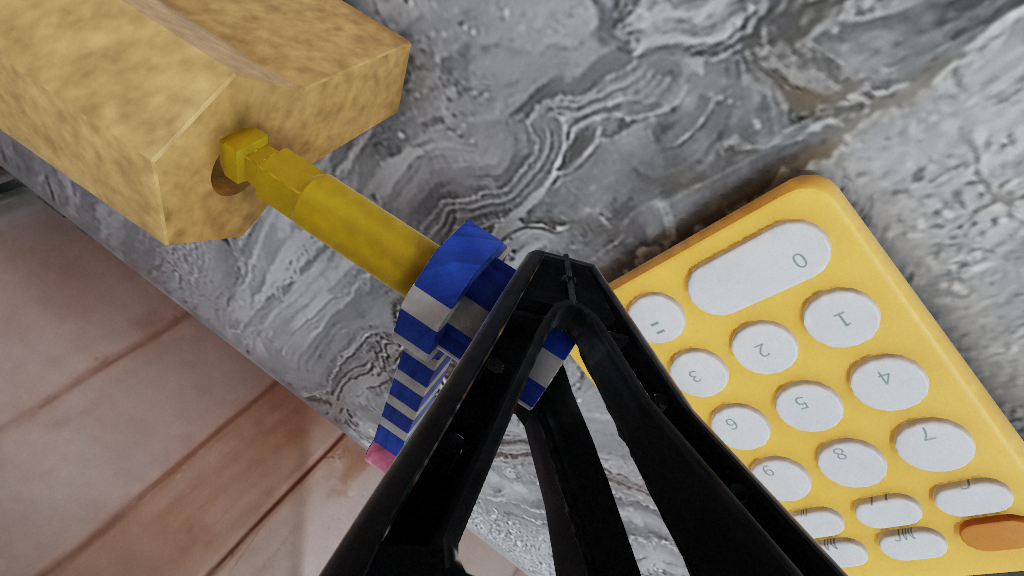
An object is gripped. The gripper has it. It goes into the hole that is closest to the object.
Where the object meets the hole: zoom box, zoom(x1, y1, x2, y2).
zoom(100, 0, 420, 320)
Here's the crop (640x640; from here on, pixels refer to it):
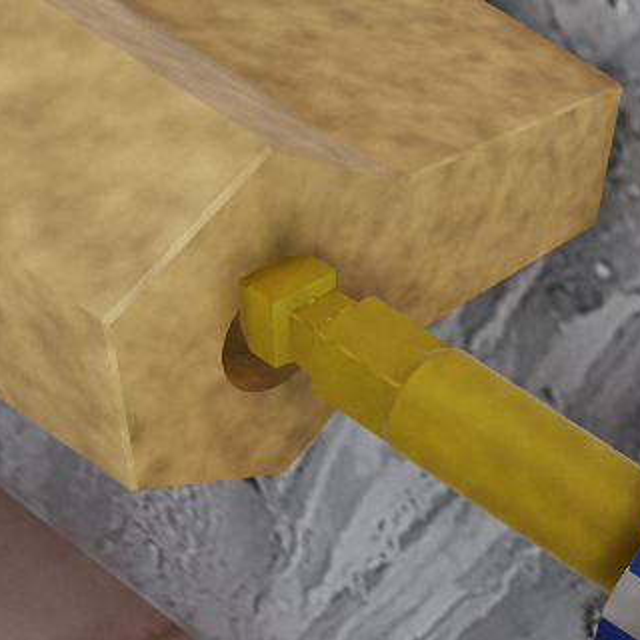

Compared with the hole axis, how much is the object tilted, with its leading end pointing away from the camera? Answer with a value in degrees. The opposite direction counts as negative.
-1

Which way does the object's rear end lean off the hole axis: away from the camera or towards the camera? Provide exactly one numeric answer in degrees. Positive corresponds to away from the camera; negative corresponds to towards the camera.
1

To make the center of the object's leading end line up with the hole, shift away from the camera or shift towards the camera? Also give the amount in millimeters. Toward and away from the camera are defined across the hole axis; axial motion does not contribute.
6.3 mm away

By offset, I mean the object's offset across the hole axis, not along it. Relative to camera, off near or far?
Near
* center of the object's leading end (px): (262, 290)
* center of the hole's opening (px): (279, 332)
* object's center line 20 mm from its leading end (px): (420, 394)
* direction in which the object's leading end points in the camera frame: [-0.83, -0.54, 0.11]
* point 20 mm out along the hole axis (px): (428, 431)
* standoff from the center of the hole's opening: 0.1 mm
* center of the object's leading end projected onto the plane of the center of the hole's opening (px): (261, 290)
